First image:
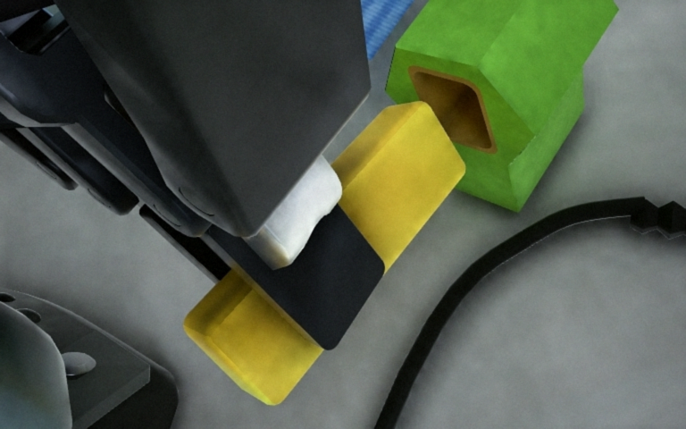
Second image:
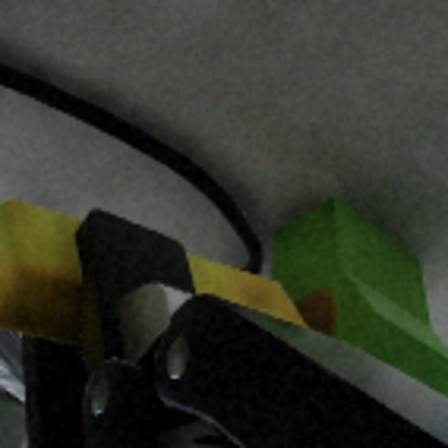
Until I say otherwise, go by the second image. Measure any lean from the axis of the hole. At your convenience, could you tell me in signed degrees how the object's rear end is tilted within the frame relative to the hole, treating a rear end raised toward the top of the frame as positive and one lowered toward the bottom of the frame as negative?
-10.0°

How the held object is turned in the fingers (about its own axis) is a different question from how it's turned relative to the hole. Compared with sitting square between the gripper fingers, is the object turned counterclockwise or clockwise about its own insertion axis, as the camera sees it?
Counterclockwise

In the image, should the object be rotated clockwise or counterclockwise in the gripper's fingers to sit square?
clockwise

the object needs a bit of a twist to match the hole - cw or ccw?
cw

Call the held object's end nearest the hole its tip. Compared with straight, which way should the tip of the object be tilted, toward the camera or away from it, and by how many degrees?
Toward the camera, 5.9°

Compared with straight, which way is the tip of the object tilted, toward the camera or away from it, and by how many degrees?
Away from the camera, 5.9°

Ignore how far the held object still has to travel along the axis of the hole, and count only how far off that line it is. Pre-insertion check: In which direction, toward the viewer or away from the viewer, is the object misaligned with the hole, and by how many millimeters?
Toward the viewer, 1.5 mm
